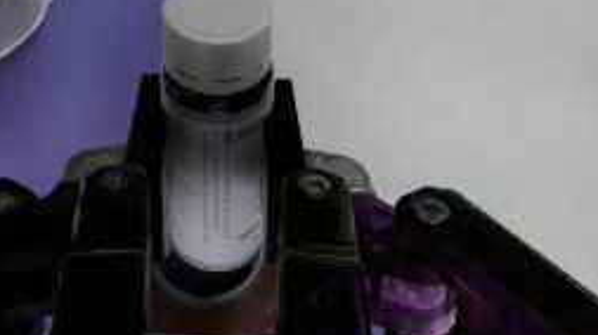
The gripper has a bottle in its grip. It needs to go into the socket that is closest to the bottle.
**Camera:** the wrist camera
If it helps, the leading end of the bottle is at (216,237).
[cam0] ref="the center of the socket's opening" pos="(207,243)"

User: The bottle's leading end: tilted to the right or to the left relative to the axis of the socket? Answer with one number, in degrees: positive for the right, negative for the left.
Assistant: 1
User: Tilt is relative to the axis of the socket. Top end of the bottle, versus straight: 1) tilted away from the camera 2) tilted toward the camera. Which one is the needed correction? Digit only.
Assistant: 2
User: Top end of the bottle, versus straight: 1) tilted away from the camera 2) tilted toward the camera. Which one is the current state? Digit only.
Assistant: 1
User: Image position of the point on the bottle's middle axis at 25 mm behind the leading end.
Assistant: (216,174)
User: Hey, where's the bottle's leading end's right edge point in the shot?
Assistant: (262,237)
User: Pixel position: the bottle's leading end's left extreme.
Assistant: (170,236)
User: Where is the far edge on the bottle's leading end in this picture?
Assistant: (217,197)
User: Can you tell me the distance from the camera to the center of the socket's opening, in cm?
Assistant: 20.7 cm
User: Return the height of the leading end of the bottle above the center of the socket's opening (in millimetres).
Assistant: 2.2
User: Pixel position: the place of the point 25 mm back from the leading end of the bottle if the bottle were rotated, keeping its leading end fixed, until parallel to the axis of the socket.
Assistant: (217,185)
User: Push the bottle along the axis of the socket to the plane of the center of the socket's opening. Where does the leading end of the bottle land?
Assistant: (216,241)
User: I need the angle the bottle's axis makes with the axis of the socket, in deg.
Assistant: 7
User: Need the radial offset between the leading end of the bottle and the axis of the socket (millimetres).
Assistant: 2.4
